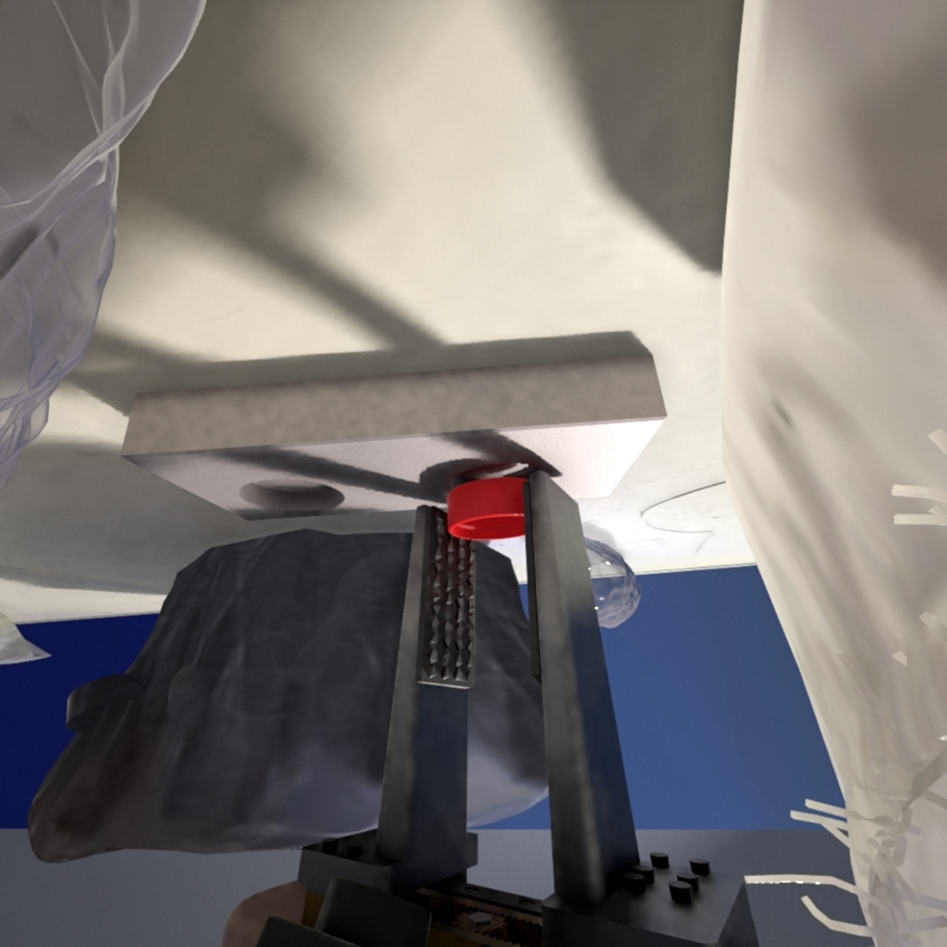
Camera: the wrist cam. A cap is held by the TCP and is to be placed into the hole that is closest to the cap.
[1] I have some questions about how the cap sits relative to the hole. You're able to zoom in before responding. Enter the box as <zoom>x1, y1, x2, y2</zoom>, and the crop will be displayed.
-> <zoom>380, 380, 600, 600</zoom>
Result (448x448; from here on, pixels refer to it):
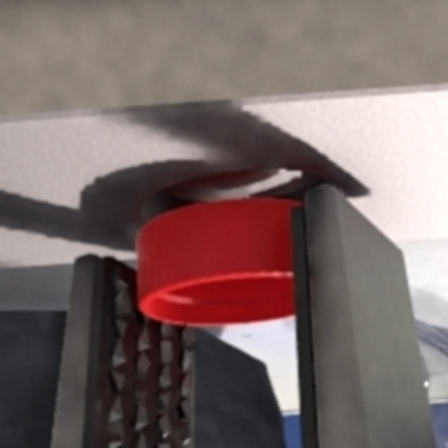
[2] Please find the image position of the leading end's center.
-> (234, 230)
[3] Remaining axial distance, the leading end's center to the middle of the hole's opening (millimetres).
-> 2.9 mm
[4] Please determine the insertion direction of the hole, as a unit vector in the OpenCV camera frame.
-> [-0.06, -0.93, 0.36]
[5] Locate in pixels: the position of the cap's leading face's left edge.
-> (136, 238)
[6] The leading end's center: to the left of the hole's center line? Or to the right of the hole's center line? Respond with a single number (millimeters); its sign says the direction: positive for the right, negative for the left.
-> -1.5
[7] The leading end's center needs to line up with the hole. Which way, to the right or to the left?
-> right
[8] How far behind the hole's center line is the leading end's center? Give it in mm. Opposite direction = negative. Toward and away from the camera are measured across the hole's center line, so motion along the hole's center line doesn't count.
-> 1.6
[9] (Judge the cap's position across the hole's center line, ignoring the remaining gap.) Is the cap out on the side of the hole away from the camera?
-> Yes
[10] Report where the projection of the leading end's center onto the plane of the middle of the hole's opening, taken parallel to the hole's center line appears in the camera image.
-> (232, 212)
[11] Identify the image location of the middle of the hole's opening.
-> (242, 208)
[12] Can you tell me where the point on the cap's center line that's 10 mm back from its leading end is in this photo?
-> (239, 293)
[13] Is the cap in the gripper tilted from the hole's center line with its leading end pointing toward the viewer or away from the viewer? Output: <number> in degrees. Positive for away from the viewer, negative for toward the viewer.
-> 0
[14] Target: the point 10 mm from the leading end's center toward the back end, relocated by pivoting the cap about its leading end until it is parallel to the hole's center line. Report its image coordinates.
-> (239, 293)
